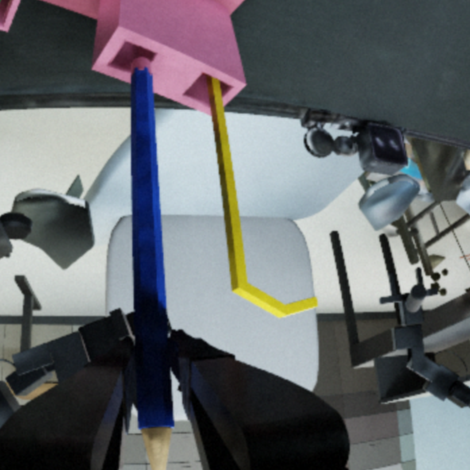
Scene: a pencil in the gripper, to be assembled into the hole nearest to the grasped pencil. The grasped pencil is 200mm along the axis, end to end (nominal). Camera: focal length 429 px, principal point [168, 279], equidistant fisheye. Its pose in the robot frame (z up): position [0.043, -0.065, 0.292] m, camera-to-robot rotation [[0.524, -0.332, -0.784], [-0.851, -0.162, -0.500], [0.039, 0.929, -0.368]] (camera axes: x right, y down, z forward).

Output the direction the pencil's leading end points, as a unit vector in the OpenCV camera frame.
[-0.06, -0.89, 0.45]
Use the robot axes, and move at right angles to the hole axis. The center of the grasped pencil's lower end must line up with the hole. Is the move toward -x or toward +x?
-x
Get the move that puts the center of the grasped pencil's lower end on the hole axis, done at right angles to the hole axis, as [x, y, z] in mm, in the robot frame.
[-2.6, 4.2, 0.0]
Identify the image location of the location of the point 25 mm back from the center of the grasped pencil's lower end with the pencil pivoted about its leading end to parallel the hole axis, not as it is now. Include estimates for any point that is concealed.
[141, 94]
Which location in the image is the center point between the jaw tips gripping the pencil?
[152, 343]
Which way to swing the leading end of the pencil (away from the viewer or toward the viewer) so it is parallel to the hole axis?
toward
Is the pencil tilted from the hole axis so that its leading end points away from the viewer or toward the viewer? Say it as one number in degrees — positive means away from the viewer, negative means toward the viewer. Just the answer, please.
5.4
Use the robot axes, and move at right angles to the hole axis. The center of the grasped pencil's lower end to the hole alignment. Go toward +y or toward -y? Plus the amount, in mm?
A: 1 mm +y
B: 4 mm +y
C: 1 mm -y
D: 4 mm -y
B
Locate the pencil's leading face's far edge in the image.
[141, 71]
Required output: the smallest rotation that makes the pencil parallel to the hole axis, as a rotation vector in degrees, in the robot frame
[2, -5, 0]
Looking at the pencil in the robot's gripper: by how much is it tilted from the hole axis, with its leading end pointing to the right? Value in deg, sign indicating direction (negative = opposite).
-0.9
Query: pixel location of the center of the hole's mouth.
[132, 59]
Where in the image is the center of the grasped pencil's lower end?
[141, 63]
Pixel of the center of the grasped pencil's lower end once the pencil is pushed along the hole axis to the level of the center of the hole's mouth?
[141, 58]
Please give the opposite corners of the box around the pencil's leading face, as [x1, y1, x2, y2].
[131, 56, 150, 71]
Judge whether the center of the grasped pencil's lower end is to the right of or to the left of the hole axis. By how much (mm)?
right, 5 mm
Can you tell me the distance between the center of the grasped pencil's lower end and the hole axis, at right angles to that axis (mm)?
5 mm
